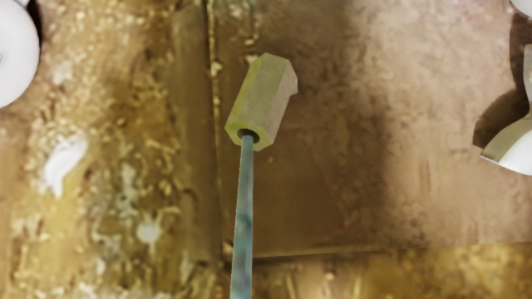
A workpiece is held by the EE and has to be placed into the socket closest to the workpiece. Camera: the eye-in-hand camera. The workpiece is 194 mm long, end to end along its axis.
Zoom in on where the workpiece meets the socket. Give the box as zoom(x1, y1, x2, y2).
zoom(170, 100, 290, 220)
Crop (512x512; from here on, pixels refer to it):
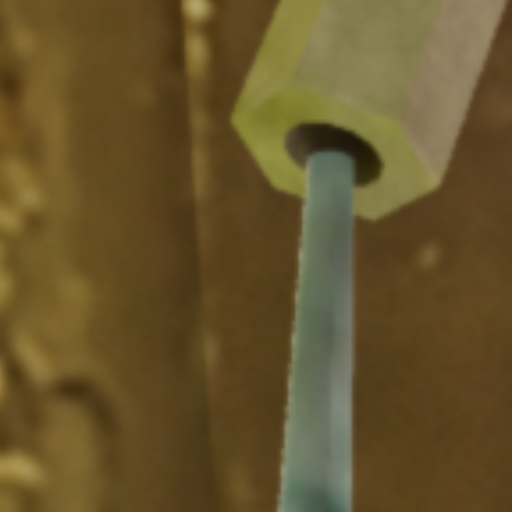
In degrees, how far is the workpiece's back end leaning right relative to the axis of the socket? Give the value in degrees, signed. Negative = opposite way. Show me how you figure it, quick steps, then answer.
Leading end at [330, 162]
20 mm back along its center line: [320, 396]
If it were straight, that would be at [246, 375]
The difference has a component of 76.5 px right
At about 13.74 px/mm, that's 76.5 / 13.74 = 5.6 mm
Its back end leans asin(5.6 / 20) = 16° that way, so its leading end points left
Answer: 16
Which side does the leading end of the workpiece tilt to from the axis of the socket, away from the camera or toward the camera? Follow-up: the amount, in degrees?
1° toward
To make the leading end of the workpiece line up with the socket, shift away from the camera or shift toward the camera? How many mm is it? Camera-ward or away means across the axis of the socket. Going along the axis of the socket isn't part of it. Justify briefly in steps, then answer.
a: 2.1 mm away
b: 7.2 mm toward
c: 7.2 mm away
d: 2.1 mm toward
Leading end at [330, 162], socket at [333, 155]
Gap along the axis ≈ 2.1 mm
Pushed straight in, it lands at [338, 141]
Its miss has a component of 14.7 px toward the camera
Scale that way ≈ 7.05 px/mm
Offset = 14.7 / 7.05 = 2.1 mm
Answer: a
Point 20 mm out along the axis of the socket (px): [251, 365]
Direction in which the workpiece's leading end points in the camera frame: [0.02, -0.87, 0.49]
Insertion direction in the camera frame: [0.29, -0.79, 0.54]
